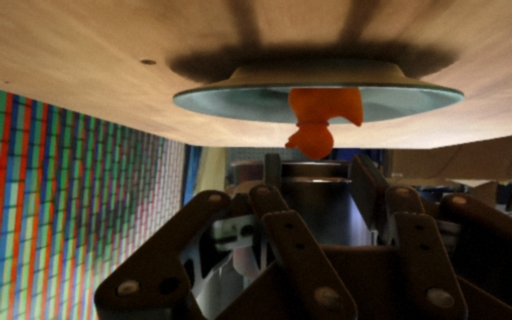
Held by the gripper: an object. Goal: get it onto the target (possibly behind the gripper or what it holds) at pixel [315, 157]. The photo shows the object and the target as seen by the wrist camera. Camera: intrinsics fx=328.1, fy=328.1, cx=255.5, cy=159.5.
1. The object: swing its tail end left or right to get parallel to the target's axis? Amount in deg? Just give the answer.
0.6 degrees left
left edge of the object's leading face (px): [231, 163]
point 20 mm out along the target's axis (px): [315, 187]
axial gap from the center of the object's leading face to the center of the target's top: 4 mm
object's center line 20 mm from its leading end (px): [302, 193]
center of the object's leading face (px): [302, 163]
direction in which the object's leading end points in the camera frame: [0.01, -1.00, 0.06]
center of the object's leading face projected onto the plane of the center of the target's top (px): [302, 157]
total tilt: 1.2 degrees
